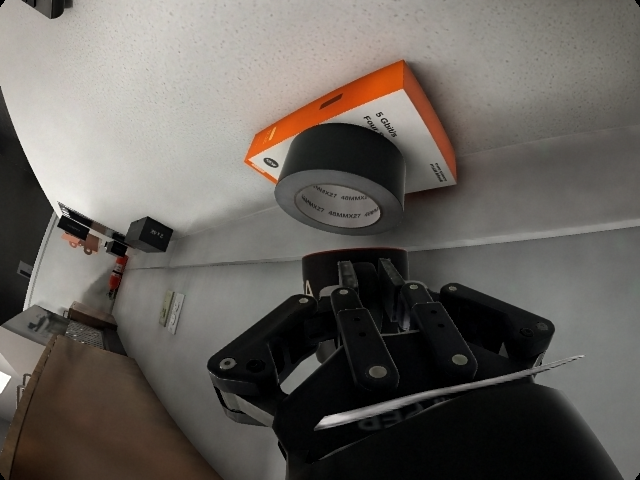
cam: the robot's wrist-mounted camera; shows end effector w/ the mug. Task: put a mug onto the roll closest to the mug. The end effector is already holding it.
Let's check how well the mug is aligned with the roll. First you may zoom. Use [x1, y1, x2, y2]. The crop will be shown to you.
[150, 60, 500, 410]
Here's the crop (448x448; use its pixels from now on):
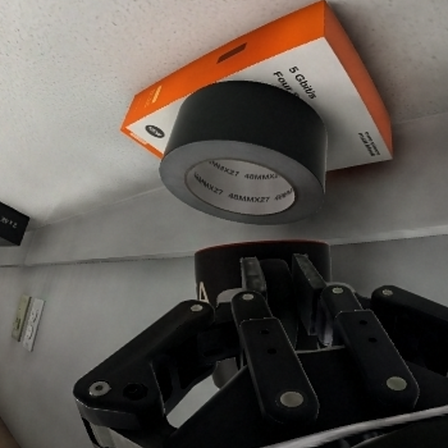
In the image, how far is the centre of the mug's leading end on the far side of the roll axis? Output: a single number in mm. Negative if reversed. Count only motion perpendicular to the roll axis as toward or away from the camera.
-1
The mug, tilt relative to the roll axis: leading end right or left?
left
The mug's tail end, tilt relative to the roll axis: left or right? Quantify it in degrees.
14° right
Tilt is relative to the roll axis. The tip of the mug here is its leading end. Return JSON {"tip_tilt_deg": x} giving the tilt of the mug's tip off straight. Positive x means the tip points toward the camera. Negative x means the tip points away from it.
{"tip_tilt_deg": 11}
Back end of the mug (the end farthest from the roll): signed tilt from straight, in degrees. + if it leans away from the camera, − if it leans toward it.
11°
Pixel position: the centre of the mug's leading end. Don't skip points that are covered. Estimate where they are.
(261, 250)
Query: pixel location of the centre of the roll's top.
(240, 190)
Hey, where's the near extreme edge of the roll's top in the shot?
(244, 141)
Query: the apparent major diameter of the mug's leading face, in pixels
135
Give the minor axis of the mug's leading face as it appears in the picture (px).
16
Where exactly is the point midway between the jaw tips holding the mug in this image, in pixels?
(274, 276)
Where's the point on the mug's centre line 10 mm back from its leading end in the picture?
(262, 265)
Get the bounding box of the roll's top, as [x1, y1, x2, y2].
[159, 139, 324, 225]
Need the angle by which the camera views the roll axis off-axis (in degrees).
62
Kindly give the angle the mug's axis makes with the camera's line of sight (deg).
83
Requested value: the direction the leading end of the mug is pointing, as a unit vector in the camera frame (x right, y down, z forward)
[-0.04, -0.98, 0.18]
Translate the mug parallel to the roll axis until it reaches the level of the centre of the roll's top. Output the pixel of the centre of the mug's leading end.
(270, 195)
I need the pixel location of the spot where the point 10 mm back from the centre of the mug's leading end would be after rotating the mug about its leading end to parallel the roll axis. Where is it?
(259, 264)
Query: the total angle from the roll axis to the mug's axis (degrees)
18
